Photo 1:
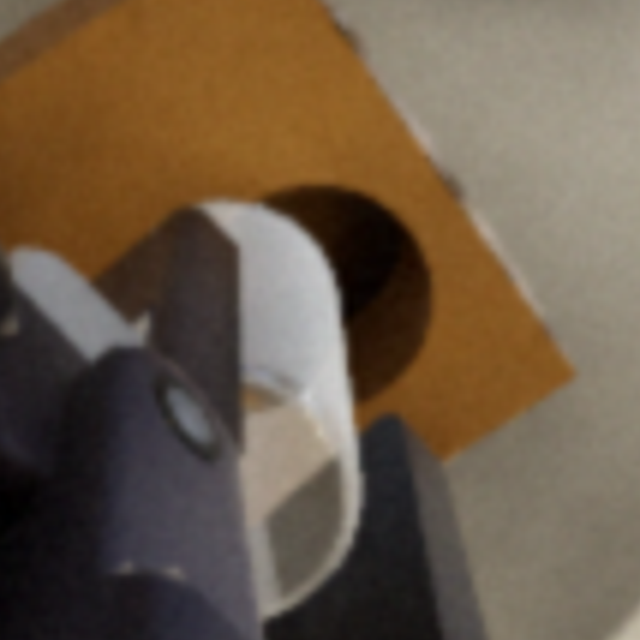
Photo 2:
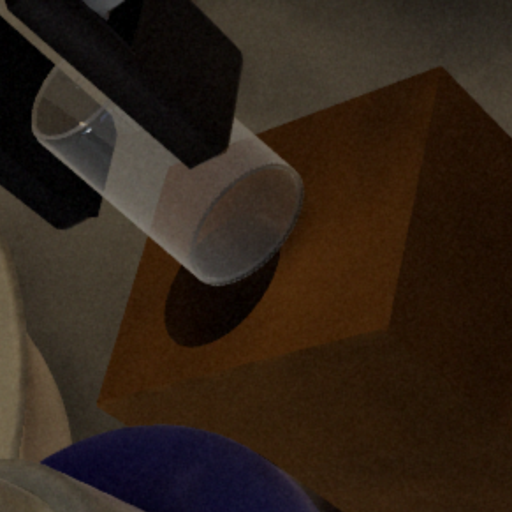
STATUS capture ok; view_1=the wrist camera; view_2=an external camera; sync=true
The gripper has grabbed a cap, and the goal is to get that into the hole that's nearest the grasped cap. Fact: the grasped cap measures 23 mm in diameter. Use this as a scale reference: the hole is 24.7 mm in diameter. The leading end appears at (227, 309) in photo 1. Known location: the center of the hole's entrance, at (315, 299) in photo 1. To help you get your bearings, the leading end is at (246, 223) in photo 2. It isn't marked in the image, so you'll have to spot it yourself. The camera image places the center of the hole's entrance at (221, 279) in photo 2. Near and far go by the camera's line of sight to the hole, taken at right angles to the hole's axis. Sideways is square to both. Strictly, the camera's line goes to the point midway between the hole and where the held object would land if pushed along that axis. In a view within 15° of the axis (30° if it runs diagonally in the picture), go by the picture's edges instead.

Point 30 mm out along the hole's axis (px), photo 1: (347, 448)
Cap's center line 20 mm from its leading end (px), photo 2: (161, 149)
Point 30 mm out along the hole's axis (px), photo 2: (82, 173)
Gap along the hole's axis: 2.2 mm
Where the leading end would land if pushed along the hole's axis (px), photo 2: (255, 231)
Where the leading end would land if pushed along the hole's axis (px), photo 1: (226, 300)

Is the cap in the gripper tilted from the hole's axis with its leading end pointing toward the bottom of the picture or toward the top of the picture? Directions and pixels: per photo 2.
Down

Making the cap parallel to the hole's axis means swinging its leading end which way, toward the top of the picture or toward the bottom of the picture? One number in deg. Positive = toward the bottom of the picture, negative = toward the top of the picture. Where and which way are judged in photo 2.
-2

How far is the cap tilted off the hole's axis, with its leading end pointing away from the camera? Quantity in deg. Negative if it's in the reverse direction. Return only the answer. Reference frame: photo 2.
1

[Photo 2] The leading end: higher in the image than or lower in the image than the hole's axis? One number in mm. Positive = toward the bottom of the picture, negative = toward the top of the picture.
-9.4

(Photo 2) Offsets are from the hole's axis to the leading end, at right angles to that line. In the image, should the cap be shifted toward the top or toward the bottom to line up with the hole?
Toward the bottom

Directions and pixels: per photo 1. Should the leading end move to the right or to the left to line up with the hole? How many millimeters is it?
9.3 mm right

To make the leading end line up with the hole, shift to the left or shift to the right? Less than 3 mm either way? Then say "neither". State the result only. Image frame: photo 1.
Right
